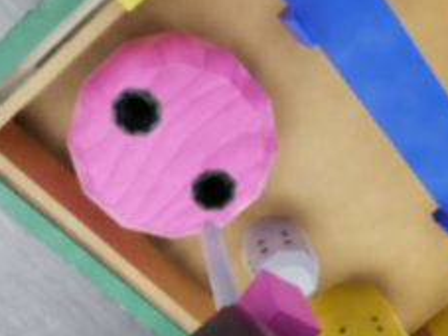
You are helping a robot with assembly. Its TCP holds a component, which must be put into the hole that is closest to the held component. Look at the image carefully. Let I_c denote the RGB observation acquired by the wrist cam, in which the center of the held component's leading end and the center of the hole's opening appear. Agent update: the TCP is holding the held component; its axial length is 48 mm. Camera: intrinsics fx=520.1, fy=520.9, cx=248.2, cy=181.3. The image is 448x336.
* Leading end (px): (207, 223)
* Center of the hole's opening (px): (213, 190)
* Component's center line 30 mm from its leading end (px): (228, 304)
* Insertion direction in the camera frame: [-0.16, -0.38, 0.91]
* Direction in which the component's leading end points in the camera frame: [-0.19, -0.35, 0.92]
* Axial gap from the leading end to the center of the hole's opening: 8.3 mm
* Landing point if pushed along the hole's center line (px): (204, 206)
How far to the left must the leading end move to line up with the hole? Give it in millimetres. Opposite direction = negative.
-2.9
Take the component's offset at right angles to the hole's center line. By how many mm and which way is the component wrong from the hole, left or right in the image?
2.9 mm left
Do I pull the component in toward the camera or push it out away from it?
Pull it in toward the camera, 3.3 mm.
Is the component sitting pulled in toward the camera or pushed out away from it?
Pushed out away from the camera, 3.3 mm.
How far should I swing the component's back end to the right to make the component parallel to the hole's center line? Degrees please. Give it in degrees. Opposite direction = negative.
-2
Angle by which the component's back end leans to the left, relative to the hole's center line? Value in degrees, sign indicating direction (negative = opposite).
-2
